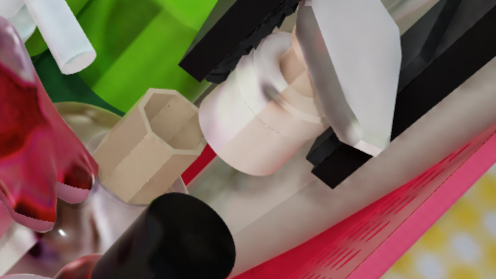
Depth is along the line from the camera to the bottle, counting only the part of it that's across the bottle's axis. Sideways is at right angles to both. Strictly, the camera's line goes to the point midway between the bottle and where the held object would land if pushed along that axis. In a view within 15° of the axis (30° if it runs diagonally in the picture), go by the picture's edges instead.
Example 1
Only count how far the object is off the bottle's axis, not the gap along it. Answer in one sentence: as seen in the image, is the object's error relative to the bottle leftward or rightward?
Its error is rightward.
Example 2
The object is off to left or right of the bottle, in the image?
Right
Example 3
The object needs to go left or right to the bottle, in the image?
Left
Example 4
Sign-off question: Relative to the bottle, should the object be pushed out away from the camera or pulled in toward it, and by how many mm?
Out away from the camera, 6.3 mm
